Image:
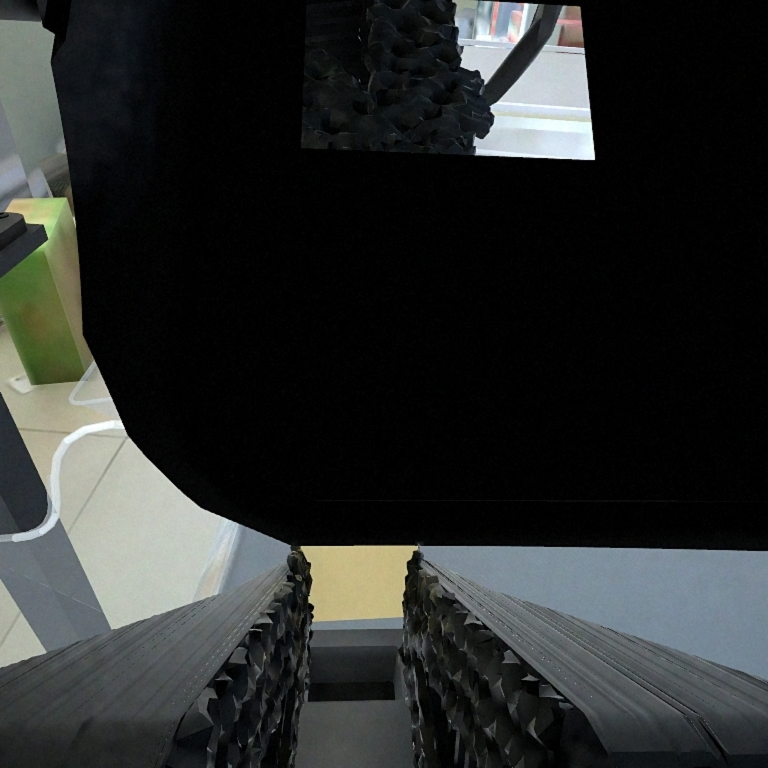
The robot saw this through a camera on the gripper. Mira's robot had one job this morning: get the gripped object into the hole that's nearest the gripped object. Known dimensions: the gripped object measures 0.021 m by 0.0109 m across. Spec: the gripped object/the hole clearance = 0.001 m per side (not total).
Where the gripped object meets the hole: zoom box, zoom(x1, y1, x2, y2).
zoom(200, 478, 490, 768)
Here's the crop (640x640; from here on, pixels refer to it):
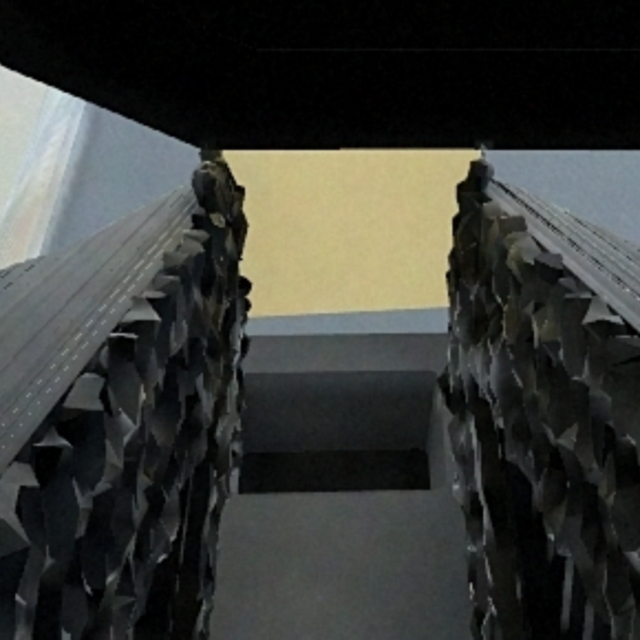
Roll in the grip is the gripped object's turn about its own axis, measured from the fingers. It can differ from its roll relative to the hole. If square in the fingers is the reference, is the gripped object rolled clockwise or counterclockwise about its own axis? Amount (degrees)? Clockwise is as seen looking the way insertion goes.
Counterclockwise, 3°
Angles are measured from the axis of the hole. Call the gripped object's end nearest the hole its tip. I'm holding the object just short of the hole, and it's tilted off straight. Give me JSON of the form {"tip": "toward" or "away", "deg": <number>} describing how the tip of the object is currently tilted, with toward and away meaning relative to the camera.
{"tip": "toward", "deg": 7}
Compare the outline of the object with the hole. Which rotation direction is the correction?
Clockwise
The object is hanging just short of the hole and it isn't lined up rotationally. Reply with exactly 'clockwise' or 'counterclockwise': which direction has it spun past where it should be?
counterclockwise
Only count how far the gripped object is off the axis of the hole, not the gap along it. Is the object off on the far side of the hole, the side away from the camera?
No
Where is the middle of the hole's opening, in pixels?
(337, 429)
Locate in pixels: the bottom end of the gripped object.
(343, 264)
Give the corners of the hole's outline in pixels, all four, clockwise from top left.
(235, 373), (439, 369), (447, 489), (227, 494)
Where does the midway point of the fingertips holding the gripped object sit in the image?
(345, 242)
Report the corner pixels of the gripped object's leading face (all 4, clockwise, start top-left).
(228, 221), (450, 211), (465, 311), (224, 323)
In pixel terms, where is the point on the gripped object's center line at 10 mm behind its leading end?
(345, 188)
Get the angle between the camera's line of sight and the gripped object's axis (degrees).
38°
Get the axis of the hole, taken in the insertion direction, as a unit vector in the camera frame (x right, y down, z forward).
[-0.05, 0.79, 0.61]
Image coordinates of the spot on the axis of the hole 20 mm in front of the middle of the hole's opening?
(341, 333)
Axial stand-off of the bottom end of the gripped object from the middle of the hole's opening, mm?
34.6 mm
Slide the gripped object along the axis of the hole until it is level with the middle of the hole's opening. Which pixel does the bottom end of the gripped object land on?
(336, 443)
